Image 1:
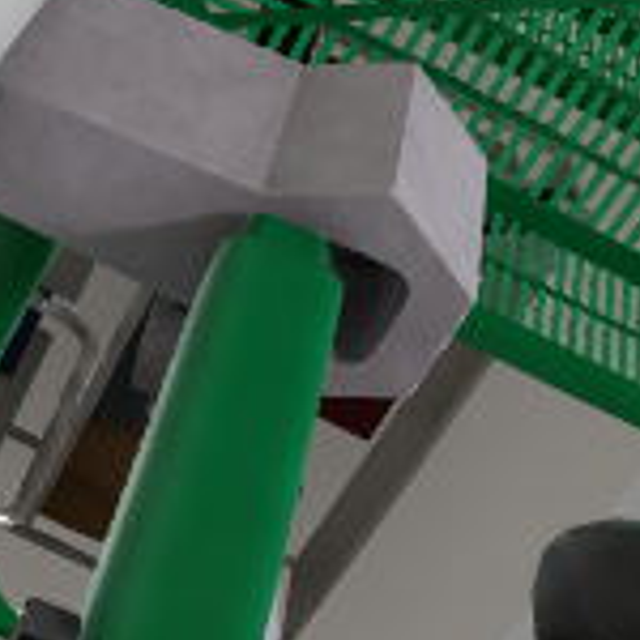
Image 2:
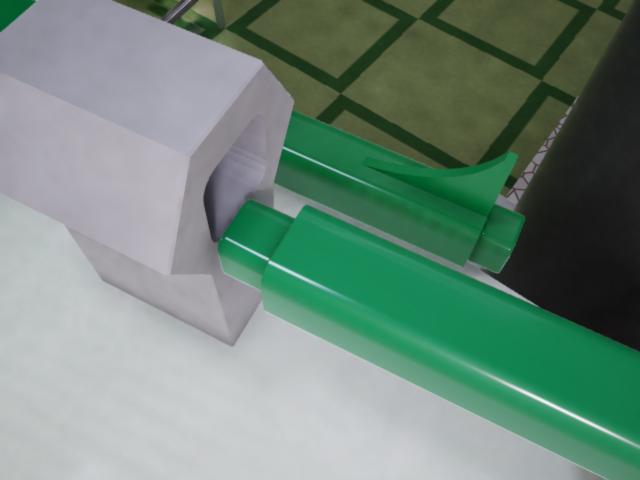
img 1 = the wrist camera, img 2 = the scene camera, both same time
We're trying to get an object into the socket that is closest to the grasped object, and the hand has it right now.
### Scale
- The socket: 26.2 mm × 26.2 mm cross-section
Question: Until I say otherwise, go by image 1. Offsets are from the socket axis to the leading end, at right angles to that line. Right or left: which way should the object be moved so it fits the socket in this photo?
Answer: right
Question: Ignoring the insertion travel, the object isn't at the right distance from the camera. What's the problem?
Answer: It's too close to the camera.
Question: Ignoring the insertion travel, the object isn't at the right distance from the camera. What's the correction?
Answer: Move it farther from the camera.
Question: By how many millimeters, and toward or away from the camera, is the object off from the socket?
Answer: 9.5 mm toward the camera.
